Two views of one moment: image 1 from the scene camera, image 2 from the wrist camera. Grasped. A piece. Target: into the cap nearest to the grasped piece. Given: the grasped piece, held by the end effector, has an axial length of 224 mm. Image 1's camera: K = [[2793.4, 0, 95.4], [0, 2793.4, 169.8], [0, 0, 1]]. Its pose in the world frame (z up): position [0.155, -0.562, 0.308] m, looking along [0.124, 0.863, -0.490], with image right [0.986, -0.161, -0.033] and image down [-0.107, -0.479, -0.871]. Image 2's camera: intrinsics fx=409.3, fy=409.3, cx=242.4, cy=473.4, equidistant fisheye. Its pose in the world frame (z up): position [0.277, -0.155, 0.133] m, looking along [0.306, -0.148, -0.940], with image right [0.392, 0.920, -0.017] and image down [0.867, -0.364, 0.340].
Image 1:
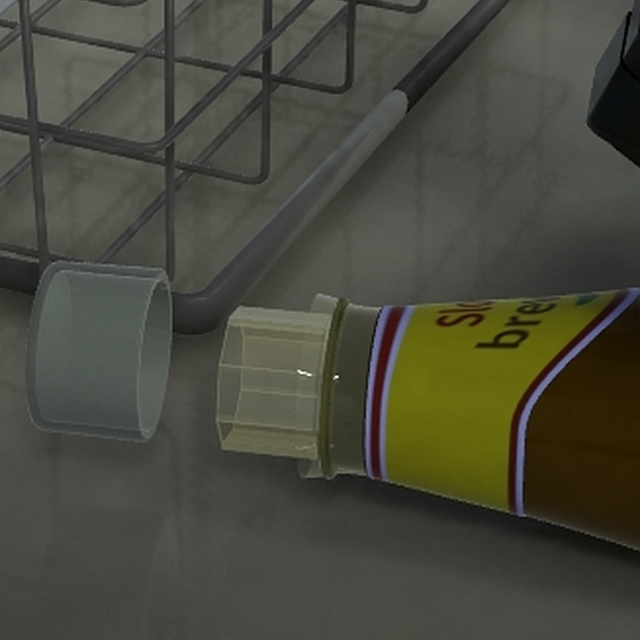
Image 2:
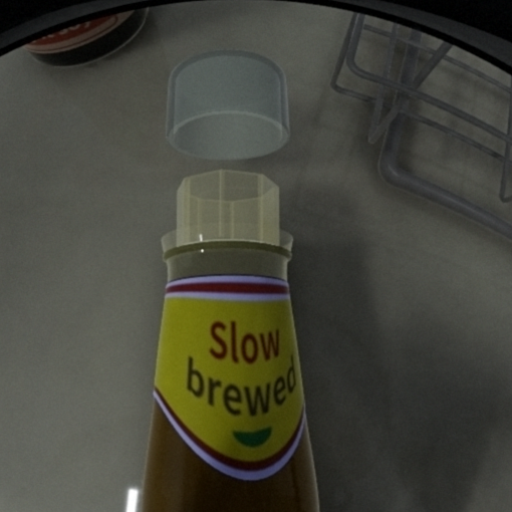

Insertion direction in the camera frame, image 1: [-0.97, -0.08, 0.21]
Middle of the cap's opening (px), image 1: [154, 355]
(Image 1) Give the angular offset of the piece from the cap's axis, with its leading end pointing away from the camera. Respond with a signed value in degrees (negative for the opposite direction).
+1
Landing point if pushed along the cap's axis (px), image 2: [227, 142]
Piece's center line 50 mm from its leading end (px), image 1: [505, 403]
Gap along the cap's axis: 14.1 mm
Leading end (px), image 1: [230, 377]
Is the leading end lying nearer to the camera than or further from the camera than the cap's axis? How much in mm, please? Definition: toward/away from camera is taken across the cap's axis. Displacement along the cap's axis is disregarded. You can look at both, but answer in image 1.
Further, 1.3 mm
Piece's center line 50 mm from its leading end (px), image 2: [228, 371]
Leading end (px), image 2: [227, 187]
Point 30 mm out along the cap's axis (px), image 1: [317, 371]
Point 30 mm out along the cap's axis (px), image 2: [229, 240]
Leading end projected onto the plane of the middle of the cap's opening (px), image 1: [154, 369]
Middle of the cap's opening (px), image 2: [227, 138]
